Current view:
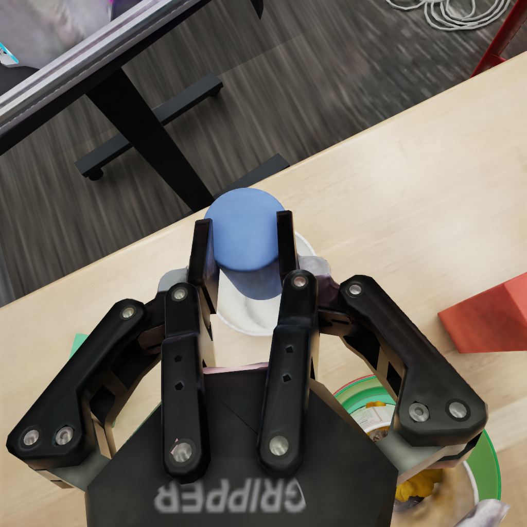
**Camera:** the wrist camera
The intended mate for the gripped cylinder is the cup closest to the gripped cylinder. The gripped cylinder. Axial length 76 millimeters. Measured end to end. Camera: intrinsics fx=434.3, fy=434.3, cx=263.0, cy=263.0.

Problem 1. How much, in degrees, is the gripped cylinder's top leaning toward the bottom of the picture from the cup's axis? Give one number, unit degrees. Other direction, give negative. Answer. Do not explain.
-1
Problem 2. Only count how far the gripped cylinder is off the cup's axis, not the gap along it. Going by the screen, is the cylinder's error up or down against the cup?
The error is down on the screen.
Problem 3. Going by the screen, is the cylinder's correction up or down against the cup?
The correction is up on the screen.
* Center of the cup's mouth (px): (262, 277)
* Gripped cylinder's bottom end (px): (261, 268)
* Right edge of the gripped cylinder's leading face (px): (294, 268)
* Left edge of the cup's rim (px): (208, 279)
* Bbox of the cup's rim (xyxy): [209, 225, 317, 332]
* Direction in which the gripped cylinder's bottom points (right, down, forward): [0.09, 0.24, 0.97]
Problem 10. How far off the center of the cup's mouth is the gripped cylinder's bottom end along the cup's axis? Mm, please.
Unclear when looking along the axis: roughly 11 to 41 mm. A look from the side would settle it.
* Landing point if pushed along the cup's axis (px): (269, 279)
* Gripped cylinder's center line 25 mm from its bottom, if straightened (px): (254, 259)
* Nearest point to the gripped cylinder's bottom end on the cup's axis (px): (253, 266)
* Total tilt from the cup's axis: 3°
